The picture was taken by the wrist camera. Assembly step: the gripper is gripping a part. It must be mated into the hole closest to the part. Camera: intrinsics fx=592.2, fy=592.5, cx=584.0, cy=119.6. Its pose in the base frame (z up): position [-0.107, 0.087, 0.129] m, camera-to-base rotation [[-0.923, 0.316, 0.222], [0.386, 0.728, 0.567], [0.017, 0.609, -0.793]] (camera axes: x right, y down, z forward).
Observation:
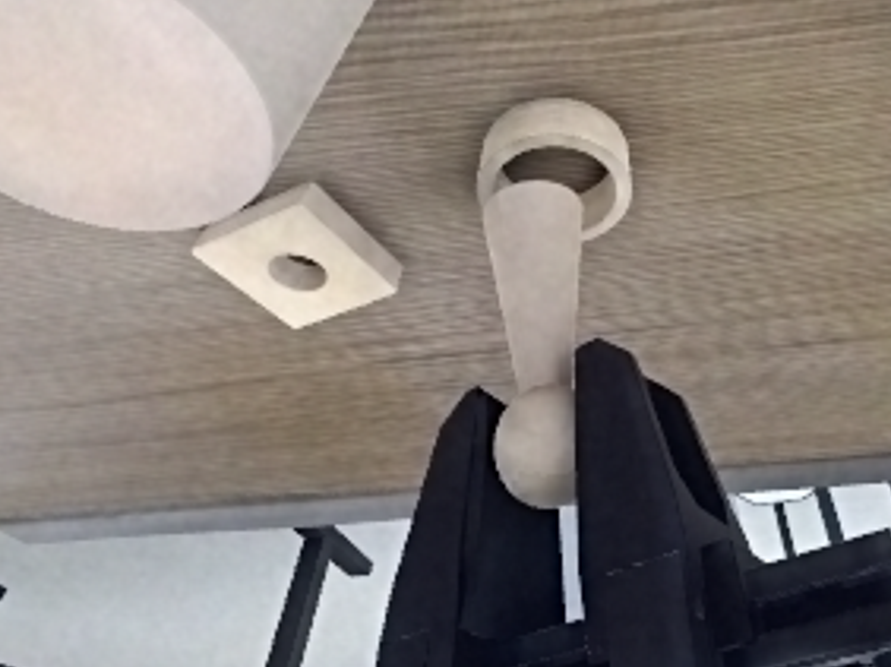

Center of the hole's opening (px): [554, 194]

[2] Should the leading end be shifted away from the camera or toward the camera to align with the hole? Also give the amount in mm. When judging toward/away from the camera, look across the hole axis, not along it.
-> Away, 5.1 mm

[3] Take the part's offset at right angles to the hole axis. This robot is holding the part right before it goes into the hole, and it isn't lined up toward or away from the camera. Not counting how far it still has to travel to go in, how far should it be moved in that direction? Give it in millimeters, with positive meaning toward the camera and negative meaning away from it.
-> -5.1 mm

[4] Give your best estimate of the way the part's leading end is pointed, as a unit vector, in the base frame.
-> [0.05, -0.15, -0.99]

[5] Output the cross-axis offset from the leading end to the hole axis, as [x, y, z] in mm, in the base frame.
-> [-2.3, 6.9, 0.0]
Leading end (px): [532, 212]

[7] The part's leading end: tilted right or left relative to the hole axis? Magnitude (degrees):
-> Left, 6.4°
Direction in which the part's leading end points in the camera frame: [-0.12, -0.69, 0.71]
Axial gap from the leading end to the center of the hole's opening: 11.4 mm

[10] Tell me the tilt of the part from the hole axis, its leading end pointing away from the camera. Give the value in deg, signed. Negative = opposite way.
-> -6.1

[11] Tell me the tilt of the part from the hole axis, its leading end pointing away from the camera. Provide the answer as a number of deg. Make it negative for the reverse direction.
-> -6.1
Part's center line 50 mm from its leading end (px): [548, 430]

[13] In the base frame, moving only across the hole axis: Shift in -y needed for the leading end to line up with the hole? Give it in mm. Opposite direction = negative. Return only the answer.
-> -6.9
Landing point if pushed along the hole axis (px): [535, 179]

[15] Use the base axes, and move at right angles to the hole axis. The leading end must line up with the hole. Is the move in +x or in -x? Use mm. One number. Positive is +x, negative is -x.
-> -2.3
